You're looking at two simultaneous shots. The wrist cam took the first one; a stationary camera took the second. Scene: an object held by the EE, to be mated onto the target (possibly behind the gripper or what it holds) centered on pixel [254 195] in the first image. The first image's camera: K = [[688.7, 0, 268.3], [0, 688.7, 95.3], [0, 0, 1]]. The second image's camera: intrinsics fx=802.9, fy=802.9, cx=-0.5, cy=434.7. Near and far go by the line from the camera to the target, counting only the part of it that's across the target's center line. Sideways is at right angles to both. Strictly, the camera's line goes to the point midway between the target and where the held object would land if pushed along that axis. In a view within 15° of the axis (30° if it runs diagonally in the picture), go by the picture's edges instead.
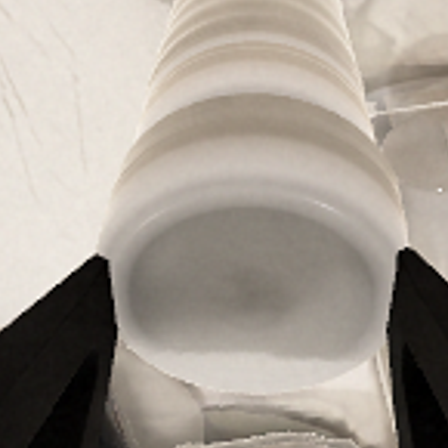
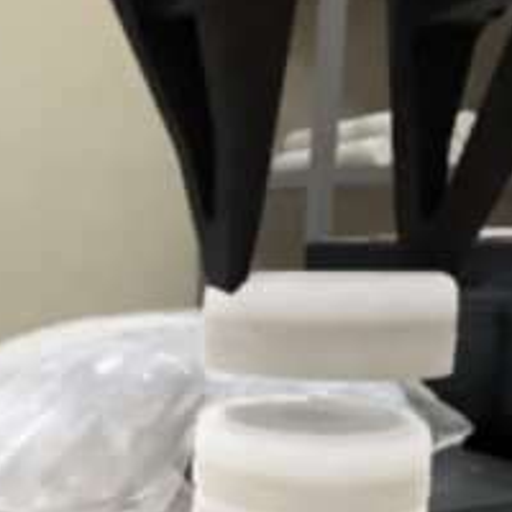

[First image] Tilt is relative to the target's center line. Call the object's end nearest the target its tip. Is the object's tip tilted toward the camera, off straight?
Yes.

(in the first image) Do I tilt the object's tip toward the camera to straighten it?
No.

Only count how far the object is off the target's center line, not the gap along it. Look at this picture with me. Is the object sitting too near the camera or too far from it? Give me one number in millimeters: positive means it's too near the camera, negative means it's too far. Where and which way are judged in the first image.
+4.6 mm

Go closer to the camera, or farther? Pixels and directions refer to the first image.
Farther.

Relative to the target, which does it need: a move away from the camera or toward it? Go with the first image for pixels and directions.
away
